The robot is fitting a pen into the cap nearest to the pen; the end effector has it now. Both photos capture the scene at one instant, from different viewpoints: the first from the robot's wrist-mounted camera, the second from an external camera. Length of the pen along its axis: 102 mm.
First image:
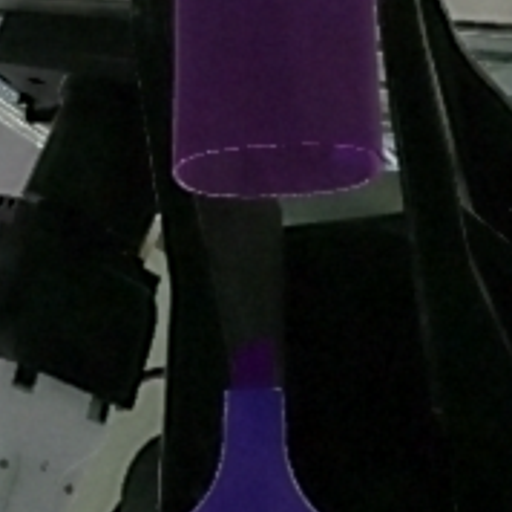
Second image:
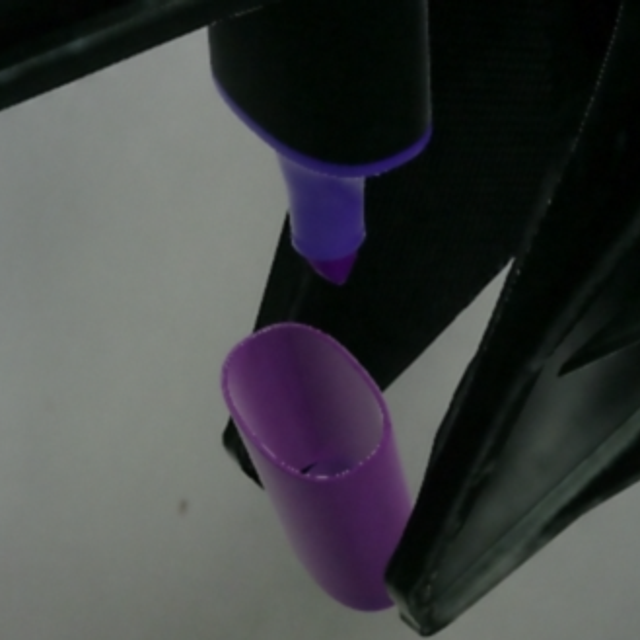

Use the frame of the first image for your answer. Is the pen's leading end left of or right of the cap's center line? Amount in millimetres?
3.4 mm left

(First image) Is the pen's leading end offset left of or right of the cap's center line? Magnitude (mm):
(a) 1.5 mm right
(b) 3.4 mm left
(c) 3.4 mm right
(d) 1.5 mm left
b

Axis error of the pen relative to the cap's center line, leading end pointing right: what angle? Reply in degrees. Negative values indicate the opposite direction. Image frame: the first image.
1

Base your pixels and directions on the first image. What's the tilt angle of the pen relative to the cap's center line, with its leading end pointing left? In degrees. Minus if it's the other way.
-1

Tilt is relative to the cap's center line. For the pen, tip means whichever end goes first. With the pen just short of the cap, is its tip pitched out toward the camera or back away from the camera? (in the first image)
Out toward the camera

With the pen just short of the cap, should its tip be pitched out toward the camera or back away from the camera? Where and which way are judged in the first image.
Back away from the camera

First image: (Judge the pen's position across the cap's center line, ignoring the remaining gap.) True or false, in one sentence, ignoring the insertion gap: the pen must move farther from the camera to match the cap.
False, it must not move farther from the camera.

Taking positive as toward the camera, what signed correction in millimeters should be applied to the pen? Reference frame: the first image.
+6.8 mm

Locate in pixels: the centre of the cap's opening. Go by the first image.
(278, 171)

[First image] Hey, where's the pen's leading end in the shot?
(254, 338)

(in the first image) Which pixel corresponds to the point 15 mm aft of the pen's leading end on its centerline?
(255, 453)

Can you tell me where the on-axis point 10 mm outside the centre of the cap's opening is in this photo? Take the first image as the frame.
(279, 247)

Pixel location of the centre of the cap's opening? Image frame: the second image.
(303, 398)

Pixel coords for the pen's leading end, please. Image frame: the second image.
(330, 280)

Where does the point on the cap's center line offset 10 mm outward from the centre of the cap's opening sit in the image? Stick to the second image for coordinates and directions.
(284, 346)

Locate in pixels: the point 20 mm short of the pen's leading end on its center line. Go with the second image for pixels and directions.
(321, 141)

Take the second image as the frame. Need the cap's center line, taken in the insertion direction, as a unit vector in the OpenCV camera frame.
[0.18, 0.63, 0.76]

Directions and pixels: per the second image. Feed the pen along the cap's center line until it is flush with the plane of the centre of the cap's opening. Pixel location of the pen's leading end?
(365, 390)

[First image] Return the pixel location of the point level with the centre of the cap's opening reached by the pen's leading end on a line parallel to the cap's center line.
(252, 193)
